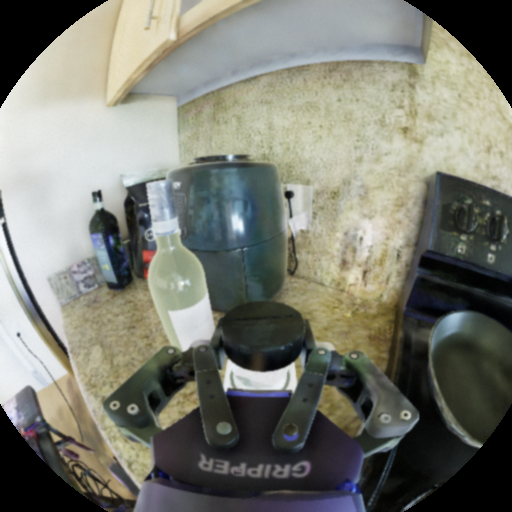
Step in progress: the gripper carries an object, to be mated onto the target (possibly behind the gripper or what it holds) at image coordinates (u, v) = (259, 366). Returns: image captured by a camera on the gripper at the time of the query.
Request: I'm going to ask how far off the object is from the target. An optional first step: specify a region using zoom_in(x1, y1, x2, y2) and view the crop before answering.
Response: zoom_in(180, 280, 330, 430)
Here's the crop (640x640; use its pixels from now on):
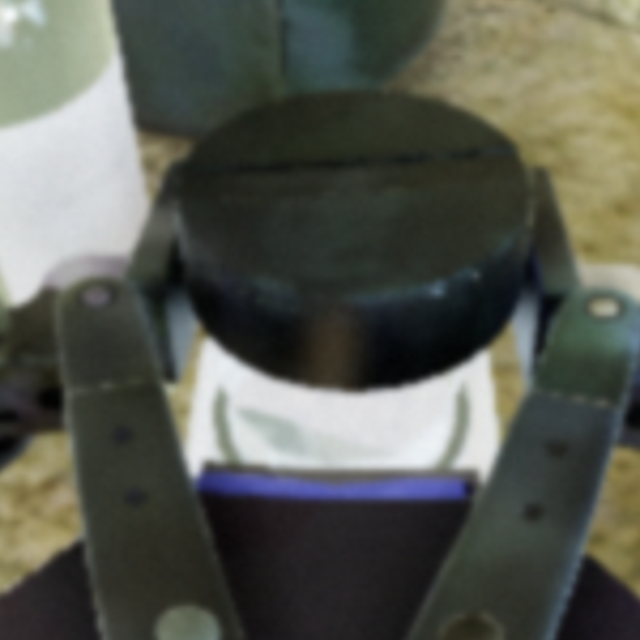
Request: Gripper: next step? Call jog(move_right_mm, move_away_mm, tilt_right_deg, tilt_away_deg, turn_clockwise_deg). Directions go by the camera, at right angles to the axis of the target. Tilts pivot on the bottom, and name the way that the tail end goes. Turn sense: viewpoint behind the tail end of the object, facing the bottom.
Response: jog(-2.8, 6.6, 0, -9, 0)
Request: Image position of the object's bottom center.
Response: (354, 268)
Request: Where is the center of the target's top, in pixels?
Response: (340, 367)
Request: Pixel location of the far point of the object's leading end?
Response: (352, 173)
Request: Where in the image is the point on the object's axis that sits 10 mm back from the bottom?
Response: (354, 222)
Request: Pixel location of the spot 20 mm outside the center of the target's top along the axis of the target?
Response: (339, 310)
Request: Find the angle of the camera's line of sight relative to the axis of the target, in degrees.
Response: 33
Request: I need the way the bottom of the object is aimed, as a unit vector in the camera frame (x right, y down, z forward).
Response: [0.02, 0.96, 0.30]
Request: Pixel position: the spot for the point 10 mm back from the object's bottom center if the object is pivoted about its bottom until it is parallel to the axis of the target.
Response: (354, 228)
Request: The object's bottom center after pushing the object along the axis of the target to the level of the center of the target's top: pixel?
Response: (354, 393)
